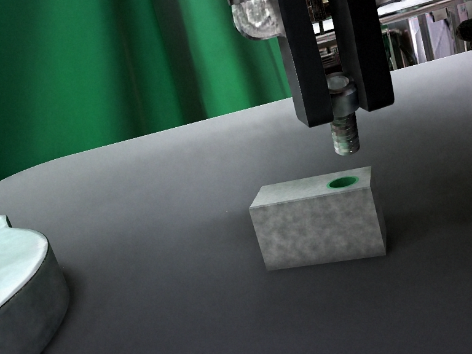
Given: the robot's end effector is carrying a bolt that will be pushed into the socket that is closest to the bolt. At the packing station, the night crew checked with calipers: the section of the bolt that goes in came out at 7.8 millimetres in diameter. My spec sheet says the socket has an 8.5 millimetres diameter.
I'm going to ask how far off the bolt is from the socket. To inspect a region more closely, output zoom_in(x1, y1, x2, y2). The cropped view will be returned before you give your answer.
zoom_in(270, 40, 450, 220)
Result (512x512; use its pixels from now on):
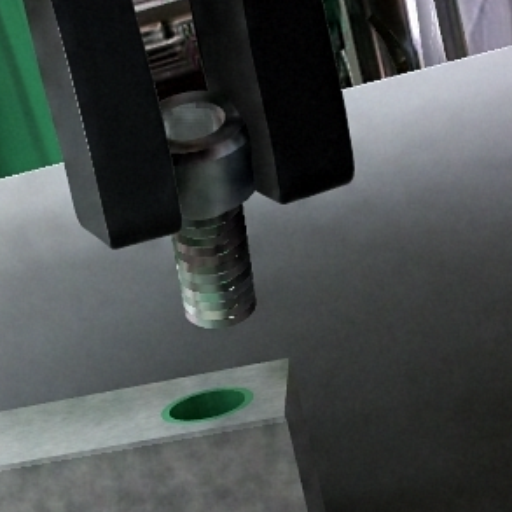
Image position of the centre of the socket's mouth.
(207, 405)
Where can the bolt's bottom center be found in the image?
(220, 305)
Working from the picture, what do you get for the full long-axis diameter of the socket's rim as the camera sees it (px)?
79 px
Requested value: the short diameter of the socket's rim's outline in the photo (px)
26 px
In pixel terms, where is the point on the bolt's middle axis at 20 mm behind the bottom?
(196, 155)
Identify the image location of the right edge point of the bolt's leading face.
(256, 298)
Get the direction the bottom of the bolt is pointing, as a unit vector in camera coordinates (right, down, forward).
[0.25, 0.73, 0.63]
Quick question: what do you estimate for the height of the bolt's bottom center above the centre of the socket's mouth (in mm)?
10 mm
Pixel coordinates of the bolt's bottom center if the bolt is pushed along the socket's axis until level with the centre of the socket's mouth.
(239, 387)
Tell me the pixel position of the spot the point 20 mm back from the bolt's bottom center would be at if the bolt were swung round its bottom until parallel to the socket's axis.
(178, 130)
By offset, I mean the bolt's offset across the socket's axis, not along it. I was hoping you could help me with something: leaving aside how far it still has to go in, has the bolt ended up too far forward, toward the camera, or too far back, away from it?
back
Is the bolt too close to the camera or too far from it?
Too far
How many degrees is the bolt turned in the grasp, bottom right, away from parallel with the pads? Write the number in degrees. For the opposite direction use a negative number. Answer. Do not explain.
1
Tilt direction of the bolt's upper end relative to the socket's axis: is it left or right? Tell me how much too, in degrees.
right, 3°
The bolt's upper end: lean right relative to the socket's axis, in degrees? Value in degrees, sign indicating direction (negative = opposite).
3
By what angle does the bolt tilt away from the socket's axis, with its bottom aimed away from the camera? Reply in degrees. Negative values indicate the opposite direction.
23
